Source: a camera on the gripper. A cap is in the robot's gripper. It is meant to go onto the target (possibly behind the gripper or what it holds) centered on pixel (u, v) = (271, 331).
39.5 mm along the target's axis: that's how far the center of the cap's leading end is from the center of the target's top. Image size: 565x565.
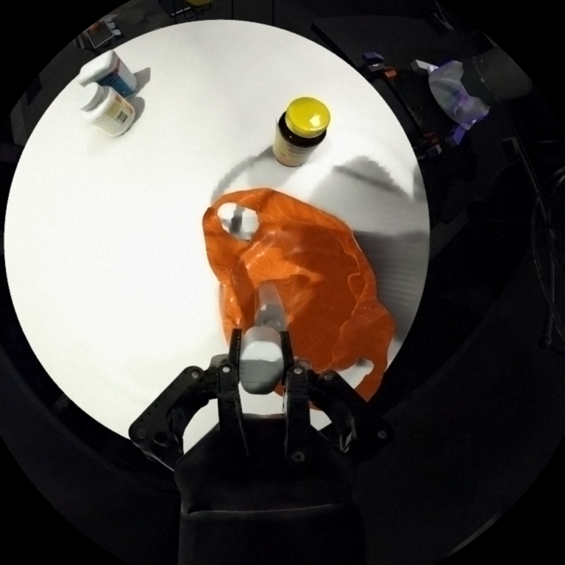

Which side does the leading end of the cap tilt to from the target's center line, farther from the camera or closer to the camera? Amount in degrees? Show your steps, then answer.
If it were straight, the cap would be seen about 32° from end-on
It's seen about 34° from end-on
Its tail end leans 34 - 32 = 2° farther from the camera, so its leading end points closer to the camera
Final answer: 2 degrees closer
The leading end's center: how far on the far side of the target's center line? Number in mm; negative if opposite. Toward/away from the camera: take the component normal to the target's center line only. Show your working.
Leading end at (260, 353), target at (271, 331)
Gap along the axis ≈ 39.5 mm
Pushed straight on, it lands at (258, 330)
Its miss has a component of 2.5 px closer to the camera
Scale that way ≈ 1.0 px/mm
Offset = 2.5 / 1.0 = 2.5 mm
Final answer: -2.5
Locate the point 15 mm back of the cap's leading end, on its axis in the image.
(260, 365)
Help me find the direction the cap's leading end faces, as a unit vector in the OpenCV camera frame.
[-0.12, -0.26, 0.96]
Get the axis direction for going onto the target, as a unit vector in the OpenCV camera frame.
[-0.12, -0.23, 0.97]
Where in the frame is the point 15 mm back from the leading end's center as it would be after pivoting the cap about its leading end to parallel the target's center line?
(260, 365)
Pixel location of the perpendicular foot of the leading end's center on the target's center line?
(275, 354)
